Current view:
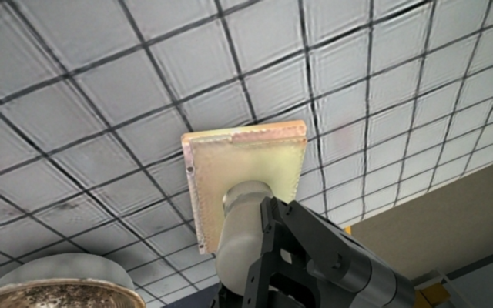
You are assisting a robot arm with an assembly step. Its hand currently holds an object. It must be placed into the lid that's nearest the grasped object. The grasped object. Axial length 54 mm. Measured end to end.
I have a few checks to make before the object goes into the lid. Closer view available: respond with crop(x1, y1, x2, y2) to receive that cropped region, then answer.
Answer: crop(210, 160, 340, 290)
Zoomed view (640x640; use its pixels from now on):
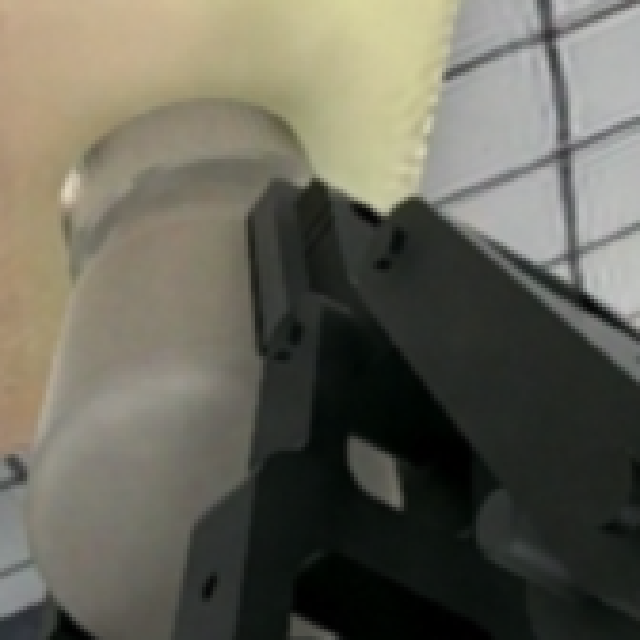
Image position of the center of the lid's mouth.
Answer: (201, 244)
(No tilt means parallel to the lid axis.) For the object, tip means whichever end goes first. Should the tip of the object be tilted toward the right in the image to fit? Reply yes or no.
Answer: no
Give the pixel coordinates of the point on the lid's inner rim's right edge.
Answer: (316, 205)
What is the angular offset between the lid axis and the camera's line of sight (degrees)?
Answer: 52 degrees
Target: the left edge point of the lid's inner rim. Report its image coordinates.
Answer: (85, 285)
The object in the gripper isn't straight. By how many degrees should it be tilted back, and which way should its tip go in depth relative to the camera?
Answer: 24°, tip toward the camera
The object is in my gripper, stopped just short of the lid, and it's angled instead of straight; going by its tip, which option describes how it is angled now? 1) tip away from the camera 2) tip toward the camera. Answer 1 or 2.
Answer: 1
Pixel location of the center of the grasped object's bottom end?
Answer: (216, 294)
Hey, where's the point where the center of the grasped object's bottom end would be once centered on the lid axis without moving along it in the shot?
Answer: (218, 293)
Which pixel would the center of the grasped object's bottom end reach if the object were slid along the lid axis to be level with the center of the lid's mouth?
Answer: (199, 245)
